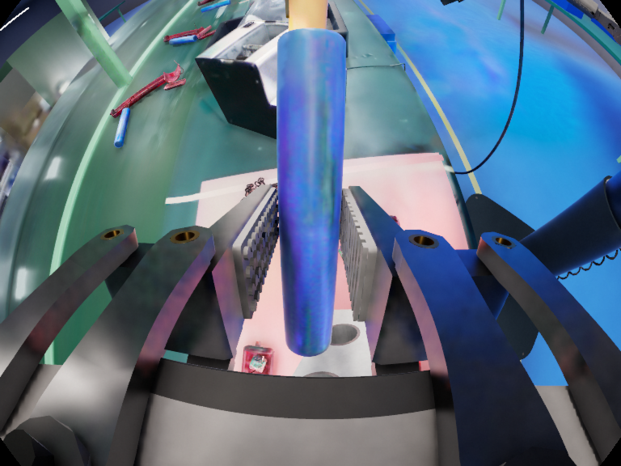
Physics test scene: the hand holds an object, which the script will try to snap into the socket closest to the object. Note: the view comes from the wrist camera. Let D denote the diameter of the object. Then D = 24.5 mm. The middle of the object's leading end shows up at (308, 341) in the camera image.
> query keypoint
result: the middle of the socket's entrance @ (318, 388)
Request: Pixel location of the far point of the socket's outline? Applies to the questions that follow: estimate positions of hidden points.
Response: (315, 374)

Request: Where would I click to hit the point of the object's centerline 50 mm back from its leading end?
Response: (309, 263)

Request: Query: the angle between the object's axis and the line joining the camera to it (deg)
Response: 42°

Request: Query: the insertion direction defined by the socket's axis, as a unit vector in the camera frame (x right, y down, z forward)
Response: [0.16, 0.97, 0.18]

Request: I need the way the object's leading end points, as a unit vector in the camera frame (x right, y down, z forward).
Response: [-0.01, 0.92, 0.40]

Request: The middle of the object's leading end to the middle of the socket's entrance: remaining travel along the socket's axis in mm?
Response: 33.7 mm

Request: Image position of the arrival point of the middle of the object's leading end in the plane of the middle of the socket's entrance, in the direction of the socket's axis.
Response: (317, 384)

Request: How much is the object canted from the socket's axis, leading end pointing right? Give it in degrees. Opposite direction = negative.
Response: -8

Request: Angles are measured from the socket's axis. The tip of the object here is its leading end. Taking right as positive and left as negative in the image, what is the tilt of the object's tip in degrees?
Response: -8°

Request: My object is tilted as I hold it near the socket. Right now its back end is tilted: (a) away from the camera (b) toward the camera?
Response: b

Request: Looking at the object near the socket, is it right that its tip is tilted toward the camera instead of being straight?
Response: No

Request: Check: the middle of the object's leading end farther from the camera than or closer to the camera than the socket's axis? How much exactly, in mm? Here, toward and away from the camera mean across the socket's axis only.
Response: Farther, 3.4 mm

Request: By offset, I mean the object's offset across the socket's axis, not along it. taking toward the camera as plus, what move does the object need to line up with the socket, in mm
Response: +3.4 mm
